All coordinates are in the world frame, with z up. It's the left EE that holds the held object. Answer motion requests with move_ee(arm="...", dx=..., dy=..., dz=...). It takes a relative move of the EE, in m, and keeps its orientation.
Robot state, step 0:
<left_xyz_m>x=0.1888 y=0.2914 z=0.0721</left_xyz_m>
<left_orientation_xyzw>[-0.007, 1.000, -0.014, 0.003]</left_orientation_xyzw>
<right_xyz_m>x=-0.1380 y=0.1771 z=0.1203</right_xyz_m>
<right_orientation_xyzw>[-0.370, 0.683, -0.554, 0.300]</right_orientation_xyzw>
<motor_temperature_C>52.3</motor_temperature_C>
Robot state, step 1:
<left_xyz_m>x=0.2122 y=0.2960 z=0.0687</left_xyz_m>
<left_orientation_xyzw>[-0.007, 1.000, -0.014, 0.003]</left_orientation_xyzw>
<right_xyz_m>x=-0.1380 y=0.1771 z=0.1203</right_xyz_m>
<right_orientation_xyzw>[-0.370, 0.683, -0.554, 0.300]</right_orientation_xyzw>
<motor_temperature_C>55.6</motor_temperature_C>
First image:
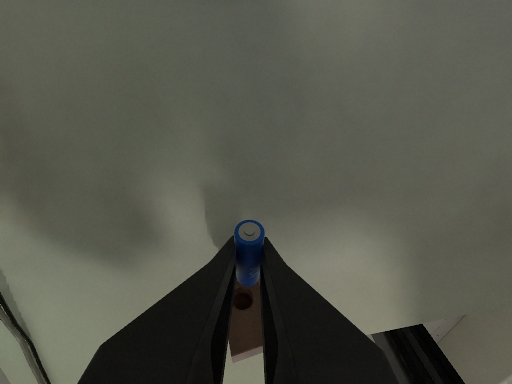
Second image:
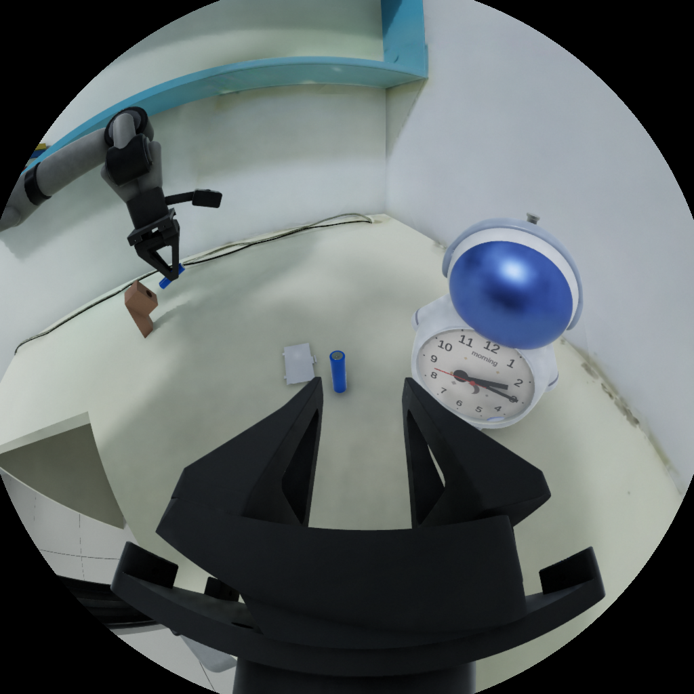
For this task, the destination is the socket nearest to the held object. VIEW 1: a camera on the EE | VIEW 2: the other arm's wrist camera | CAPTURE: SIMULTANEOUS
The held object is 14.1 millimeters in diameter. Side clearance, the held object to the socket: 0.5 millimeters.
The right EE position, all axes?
x=-0.1380 y=0.1771 z=0.1203

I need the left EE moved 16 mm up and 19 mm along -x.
move_ee(arm="left", dx=-0.0190, dy=0.0000, dz=0.0160)
